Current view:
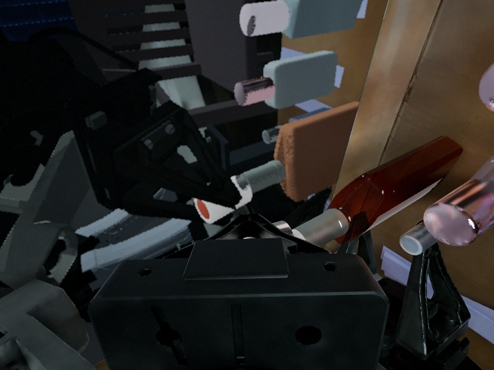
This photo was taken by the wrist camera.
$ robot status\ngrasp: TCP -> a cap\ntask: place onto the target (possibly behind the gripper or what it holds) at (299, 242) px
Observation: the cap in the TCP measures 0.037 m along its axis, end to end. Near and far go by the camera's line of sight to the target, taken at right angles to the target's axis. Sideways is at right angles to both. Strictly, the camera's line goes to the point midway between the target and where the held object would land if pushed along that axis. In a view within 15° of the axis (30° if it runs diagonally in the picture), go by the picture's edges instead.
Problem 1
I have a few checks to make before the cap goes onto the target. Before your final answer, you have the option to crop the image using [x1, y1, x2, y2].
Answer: [240, 180, 340, 280]
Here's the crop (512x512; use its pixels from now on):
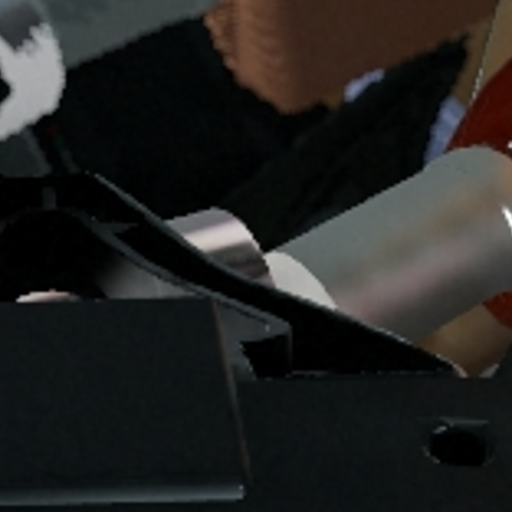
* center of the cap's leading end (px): [240, 298]
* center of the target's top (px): [302, 320]
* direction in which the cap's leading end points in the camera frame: [0.93, -0.20, 0.29]
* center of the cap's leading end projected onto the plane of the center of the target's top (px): [276, 278]
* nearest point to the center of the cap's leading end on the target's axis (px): [266, 340]
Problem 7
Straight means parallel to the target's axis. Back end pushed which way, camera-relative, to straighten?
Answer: Toward the camera.
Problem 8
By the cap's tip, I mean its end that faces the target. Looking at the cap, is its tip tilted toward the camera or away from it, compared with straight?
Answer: toward
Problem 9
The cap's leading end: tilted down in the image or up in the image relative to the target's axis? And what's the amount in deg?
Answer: down, 11°
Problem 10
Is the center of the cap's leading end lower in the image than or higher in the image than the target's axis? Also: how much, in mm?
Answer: higher, 6 mm
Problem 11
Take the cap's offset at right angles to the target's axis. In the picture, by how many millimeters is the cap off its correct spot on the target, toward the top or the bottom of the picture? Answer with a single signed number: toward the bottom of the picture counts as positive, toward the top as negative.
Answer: -6 mm
